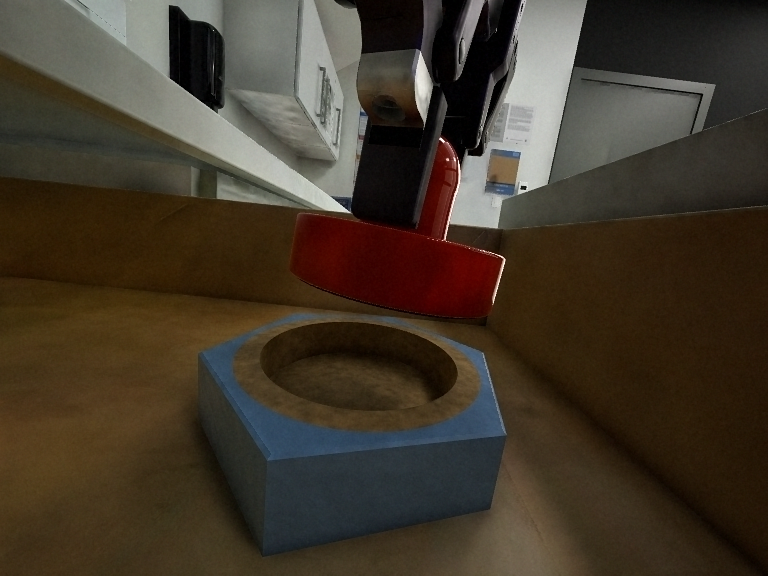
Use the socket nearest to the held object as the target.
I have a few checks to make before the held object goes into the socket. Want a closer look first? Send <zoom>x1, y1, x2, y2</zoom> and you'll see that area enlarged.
<zoom>190, 170, 590, 570</zoom>
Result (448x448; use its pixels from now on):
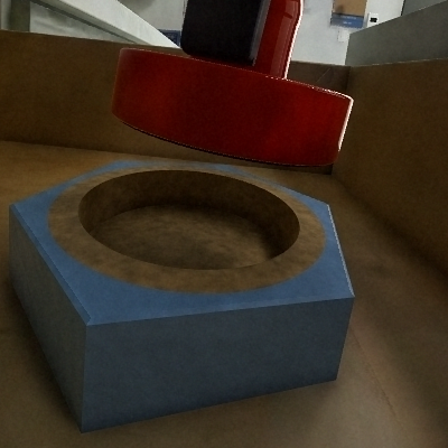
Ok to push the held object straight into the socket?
No. Swing the held object's tail end 5.3° to the left, pivoting on its bottom. Shift the held object 7.7 mm to the left and 0.7 mm further from the camera. Then push it straight in.
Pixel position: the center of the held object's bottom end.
(223, 132)
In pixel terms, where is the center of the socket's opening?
(192, 203)
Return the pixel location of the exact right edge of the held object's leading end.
(327, 154)
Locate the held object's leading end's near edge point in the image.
(226, 159)
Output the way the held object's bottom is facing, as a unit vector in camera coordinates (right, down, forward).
[-0.21, 0.96, 0.16]
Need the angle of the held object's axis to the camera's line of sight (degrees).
81.1
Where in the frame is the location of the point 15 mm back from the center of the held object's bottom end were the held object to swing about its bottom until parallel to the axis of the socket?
(228, 88)
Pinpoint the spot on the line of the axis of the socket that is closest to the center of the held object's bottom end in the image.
(201, 129)
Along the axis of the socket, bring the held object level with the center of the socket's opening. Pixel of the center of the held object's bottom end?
(213, 206)
